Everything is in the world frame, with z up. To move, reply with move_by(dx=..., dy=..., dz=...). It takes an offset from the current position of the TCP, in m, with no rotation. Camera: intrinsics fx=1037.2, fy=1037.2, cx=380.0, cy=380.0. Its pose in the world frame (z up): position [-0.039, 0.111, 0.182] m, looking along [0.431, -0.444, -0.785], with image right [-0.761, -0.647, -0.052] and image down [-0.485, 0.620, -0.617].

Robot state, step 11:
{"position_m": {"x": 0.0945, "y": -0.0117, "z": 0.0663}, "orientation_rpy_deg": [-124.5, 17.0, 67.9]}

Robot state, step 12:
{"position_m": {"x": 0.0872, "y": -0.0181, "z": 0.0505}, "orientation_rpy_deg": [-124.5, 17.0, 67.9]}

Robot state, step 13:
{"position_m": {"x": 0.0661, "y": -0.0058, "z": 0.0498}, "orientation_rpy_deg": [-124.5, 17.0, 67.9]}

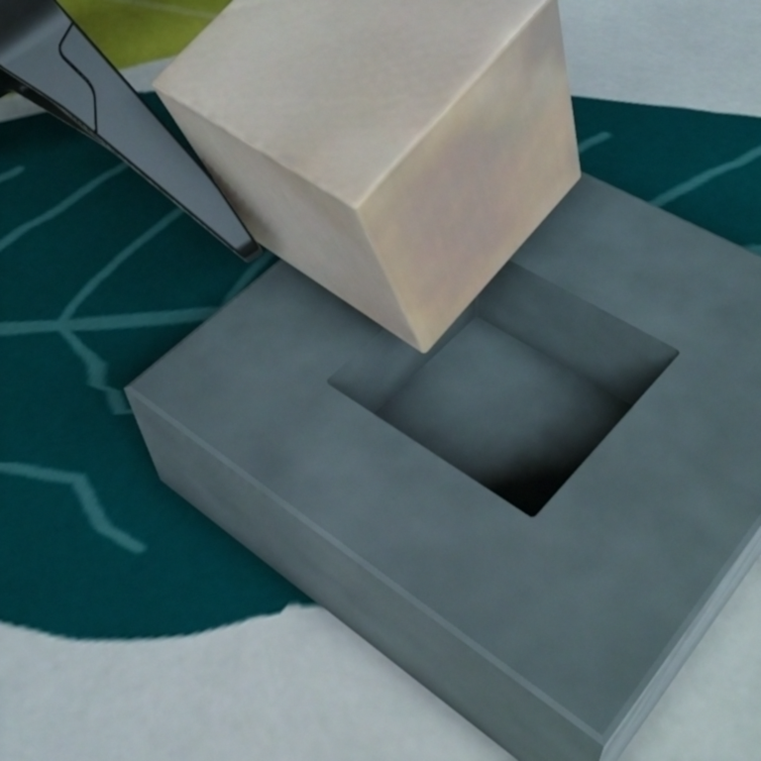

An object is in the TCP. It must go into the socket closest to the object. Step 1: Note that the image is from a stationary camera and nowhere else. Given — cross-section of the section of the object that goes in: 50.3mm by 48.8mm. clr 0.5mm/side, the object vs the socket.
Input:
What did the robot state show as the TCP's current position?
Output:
{"x": 0.0661, "y": -0.0058, "z": 0.0498}
